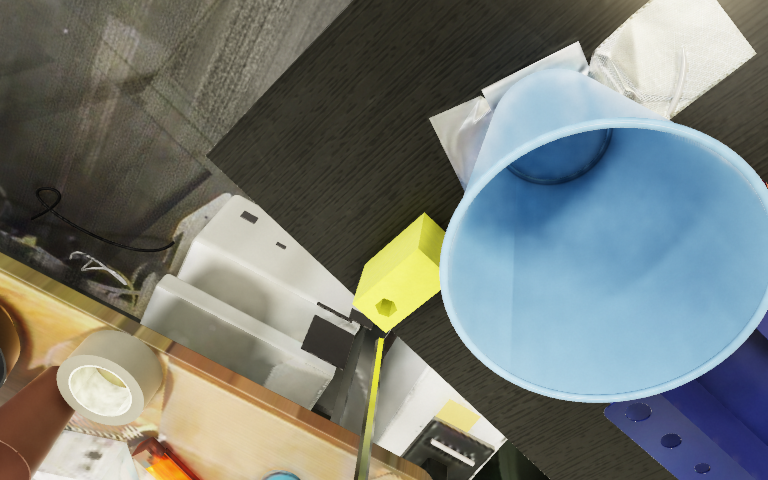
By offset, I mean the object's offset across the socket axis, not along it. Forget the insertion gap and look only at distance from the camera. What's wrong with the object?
Too far from the camera.

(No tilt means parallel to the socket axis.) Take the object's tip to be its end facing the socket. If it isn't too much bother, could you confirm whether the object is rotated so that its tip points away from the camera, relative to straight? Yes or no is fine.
Yes

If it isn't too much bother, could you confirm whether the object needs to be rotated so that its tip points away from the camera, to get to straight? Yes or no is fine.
No
